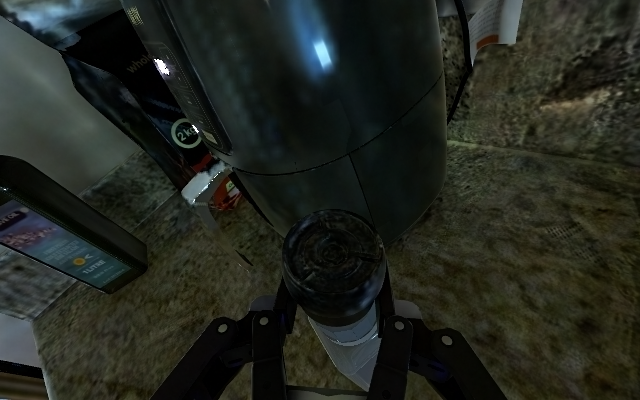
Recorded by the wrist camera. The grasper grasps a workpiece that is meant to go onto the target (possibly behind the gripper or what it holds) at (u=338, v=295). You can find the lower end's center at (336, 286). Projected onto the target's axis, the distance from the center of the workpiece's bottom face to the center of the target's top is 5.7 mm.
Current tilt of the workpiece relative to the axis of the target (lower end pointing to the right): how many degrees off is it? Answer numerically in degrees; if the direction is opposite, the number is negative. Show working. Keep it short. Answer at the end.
Lower end at (336, 286)
30 mm back along its center line: (333, 259)
If it were straight, that would be at (320, 262)
The difference has a component of 12.6 px to the right
At about 1.89 px/mm, that's 12.6 / 1.89 = 6.7 mm
Its tail end leans asin(6.7 / 30) = 13° that way, so its lower end points to the left
Answer: -13
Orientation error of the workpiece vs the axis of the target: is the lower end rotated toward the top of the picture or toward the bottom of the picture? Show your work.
Lower end at (336, 286)
30 mm back along its center line: (333, 259)
If it were straight, that would be at (320, 262)
The difference has a component of 1.5 px toward the top of the picture
At about 1.73 px/mm, that's 1.5 / 1.73 = 0.9 mm
Its tail end leans asin(0.9 / 30) = 2° that way, so its lower end points toward the bottom of the picture
Answer: Down
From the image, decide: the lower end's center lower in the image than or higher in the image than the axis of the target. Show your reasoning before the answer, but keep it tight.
Lower end at (336, 286), target at (338, 295)
Gap along the axis ≈ 5.7 mm
Pushed straight on, it lands at (338, 290)
Its miss has a component of 5.5 px toward the top of the picture
Scale that way ≈ 1.61 px/mm
Offset = 5.5 / 1.61 = 3.4 mm
Answer: Higher
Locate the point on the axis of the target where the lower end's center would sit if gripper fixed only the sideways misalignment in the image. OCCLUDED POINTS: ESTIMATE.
(336, 292)
